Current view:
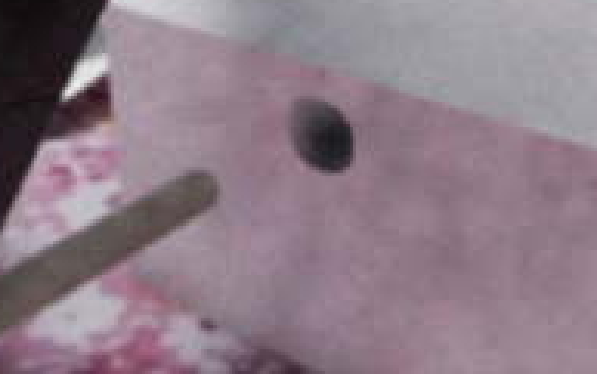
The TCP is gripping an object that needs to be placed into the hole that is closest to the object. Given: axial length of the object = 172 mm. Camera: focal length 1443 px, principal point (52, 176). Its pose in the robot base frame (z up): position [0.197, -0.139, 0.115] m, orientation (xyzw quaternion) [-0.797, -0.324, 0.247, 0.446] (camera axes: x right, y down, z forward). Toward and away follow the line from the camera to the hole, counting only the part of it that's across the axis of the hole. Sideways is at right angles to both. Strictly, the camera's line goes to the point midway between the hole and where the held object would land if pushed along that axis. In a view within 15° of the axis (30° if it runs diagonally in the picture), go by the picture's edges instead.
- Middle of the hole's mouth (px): (320, 135)
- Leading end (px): (206, 185)
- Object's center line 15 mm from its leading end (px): (103, 245)
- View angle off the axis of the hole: 47°
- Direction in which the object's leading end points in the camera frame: [0.74, -0.39, 0.55]
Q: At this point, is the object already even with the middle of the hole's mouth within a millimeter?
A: No
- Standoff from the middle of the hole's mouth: 19 mm
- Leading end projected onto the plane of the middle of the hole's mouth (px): (321, 118)
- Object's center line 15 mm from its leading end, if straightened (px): (103, 245)
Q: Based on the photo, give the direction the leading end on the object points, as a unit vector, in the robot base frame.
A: [0.00, 1.00, 0.00]
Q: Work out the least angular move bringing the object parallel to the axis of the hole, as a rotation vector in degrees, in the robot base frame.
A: [0, 0, 0]
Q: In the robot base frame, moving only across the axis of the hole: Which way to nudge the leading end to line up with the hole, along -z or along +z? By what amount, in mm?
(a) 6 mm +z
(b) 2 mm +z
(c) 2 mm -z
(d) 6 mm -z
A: c
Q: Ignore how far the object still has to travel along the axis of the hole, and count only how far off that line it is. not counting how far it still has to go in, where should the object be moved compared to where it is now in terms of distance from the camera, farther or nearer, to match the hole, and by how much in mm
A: farther, 2 mm
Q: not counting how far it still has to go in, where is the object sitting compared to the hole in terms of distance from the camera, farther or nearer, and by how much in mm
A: nearer, 2 mm
